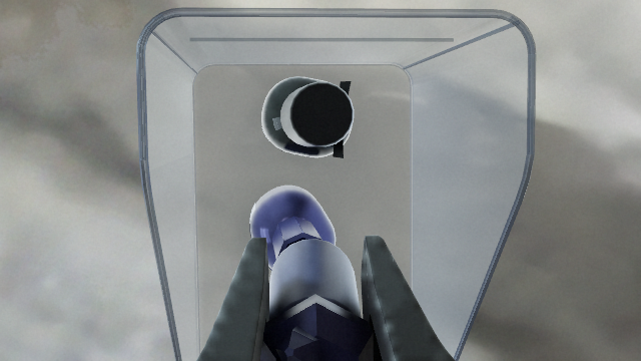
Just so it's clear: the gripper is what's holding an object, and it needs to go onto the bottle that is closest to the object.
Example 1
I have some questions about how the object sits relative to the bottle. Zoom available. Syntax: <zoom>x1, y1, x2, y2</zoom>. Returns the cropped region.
<zoom>170, 151, 380, 361</zoom>
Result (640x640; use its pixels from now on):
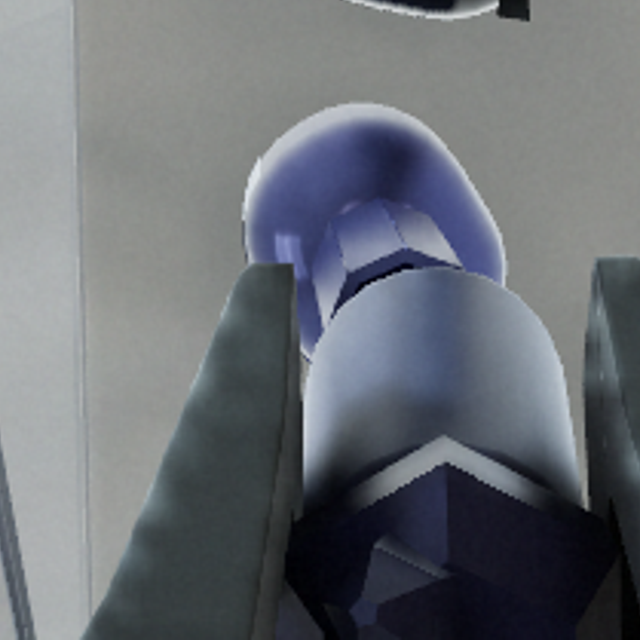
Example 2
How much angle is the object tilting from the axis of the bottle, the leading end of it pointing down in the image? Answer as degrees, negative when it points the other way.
-5
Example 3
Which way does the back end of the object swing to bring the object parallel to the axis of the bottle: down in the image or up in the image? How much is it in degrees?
up, 5°
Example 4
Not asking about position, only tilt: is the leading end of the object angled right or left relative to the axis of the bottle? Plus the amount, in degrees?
right, 4°
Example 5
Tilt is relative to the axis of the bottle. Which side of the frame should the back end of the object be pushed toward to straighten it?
Right
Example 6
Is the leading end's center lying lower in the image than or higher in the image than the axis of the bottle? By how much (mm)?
higher, 1.8 mm
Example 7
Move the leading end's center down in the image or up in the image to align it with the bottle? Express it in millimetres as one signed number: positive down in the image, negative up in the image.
1.8
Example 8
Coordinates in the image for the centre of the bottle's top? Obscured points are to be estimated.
(407, 329)
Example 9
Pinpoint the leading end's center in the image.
(435, 389)
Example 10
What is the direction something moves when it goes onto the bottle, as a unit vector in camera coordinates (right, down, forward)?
[-0.09, -0.07, 0.99]
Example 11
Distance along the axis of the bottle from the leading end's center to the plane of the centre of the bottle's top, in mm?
Can't tell exactly when looking along the axis: roughly 22 to 44 mm. A look from the side would settle it.
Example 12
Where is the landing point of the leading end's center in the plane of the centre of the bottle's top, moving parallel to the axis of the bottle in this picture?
(405, 311)
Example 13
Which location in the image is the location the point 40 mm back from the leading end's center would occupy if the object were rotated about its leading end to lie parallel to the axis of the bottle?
(487, 528)
